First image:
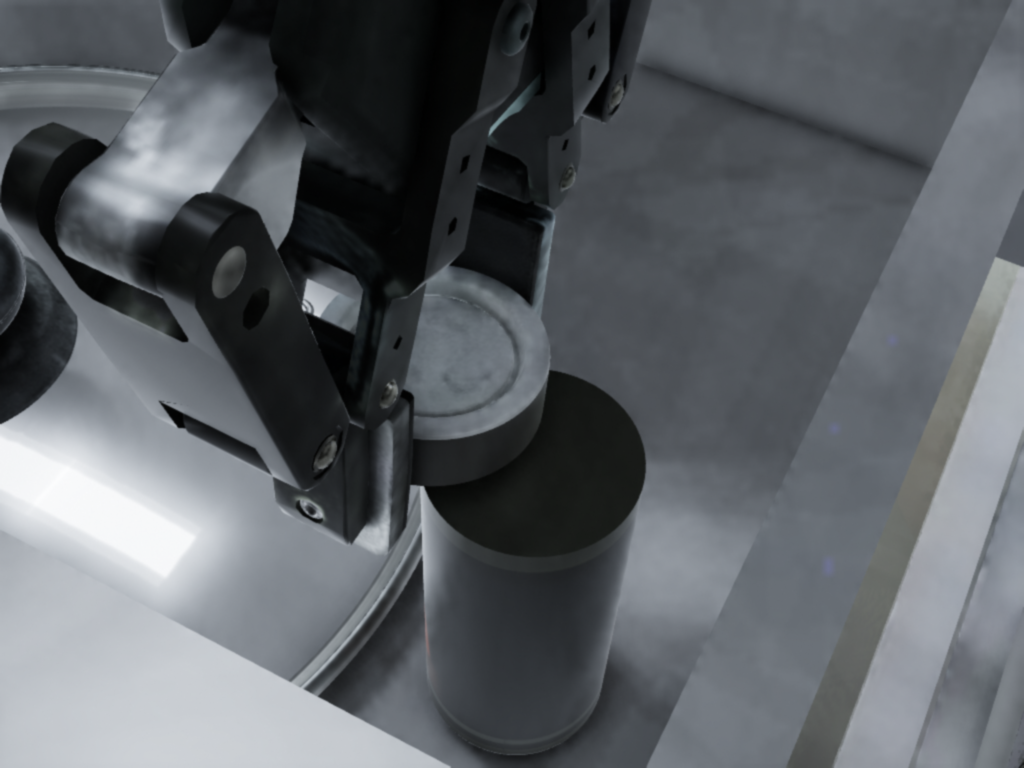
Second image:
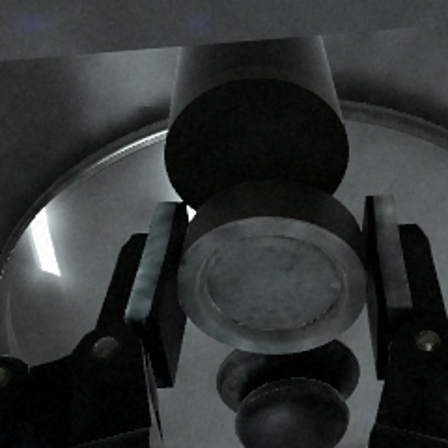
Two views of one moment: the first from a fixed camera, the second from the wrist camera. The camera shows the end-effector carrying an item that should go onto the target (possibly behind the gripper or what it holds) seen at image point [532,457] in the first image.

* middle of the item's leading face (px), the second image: (274, 250)
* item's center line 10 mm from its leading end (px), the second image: (272, 282)
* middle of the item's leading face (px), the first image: (429, 395)
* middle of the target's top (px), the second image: (257, 159)
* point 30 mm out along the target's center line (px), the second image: (265, 253)
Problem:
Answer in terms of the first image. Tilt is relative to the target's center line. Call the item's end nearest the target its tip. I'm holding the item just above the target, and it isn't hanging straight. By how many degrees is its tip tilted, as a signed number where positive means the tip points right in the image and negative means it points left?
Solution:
-3°
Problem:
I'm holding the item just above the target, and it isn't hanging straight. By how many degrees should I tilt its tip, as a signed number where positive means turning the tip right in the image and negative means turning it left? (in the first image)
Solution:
3°
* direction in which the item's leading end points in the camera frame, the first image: [-0.08, 0.67, 0.74]
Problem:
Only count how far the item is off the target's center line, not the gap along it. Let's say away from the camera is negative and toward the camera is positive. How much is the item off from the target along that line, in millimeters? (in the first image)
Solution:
-7.5 mm
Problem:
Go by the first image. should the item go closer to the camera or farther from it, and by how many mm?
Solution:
closer to the camera, 7.5 mm
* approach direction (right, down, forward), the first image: [-0.03, 0.60, 0.80]
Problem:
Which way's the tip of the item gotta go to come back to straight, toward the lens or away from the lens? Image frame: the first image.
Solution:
Away
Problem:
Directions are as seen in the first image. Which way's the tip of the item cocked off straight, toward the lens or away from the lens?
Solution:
Toward
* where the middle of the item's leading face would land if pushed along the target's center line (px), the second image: (272, 227)
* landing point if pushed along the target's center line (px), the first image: (430, 420)
